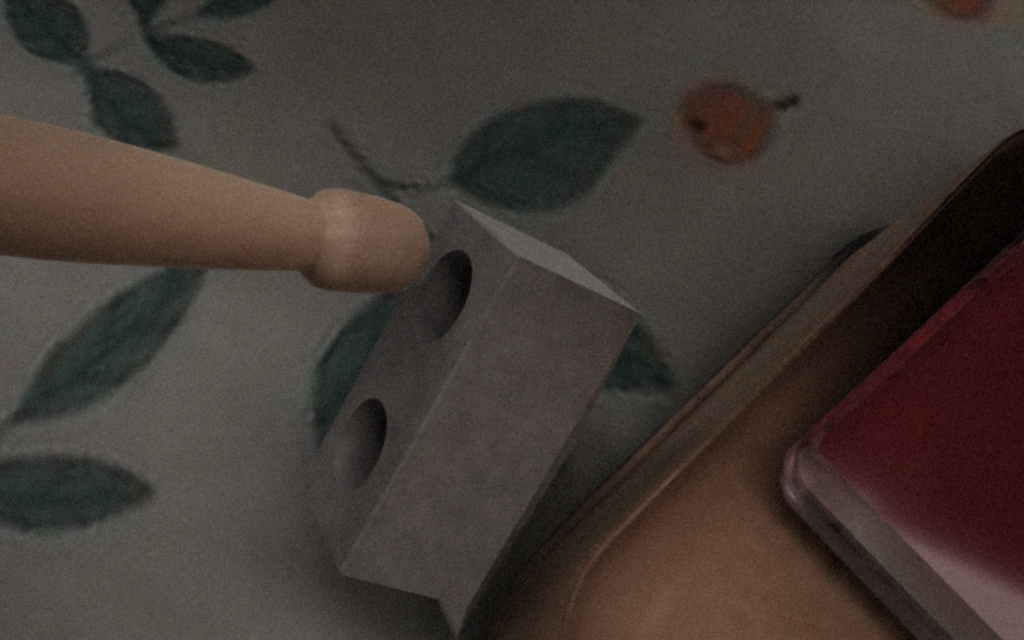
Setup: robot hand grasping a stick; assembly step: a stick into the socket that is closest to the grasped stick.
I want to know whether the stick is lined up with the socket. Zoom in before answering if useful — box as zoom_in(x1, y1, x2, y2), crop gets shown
zoom_in(90, 0, 640, 550)
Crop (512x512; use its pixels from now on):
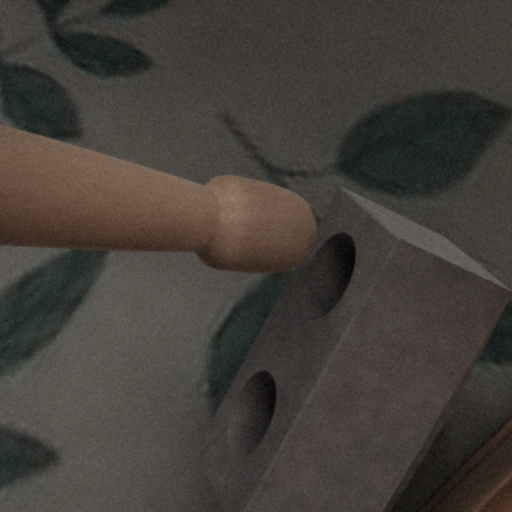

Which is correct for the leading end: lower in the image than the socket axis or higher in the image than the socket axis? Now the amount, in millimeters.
4.7 mm higher

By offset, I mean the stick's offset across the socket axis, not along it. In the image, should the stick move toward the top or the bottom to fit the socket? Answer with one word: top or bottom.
bottom

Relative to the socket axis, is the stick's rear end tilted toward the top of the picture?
No

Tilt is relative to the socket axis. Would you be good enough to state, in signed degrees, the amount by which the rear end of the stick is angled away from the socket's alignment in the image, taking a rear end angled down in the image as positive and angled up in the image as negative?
+12.1°

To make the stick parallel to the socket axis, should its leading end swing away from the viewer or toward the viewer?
Toward
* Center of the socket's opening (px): (327, 275)
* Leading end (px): (311, 235)
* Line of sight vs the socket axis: 62.7°
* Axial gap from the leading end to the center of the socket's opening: 5.6 mm
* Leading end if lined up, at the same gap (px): (298, 263)
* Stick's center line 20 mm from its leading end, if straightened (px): (198, 185)
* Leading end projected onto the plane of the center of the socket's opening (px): (340, 249)
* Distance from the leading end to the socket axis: 4.8 mm
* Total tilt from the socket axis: 16.7°
